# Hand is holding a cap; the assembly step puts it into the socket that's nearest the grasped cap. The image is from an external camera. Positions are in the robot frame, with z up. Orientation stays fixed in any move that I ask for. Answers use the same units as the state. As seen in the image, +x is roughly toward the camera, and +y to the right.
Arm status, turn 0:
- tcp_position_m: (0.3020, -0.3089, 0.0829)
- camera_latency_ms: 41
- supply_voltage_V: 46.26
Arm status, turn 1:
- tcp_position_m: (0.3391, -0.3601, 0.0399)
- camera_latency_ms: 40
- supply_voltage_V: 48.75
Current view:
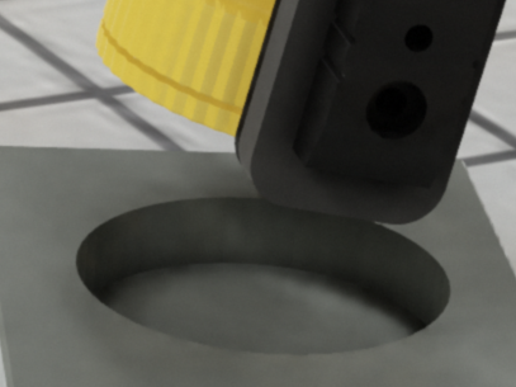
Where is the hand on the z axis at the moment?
0.0399
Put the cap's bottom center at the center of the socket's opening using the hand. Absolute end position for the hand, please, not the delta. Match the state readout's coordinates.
(0.3460, -0.3599, 0.0208)
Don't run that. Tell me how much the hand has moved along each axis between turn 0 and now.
(0.0371, -0.0512, -0.0430)
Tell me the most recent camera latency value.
40 ms
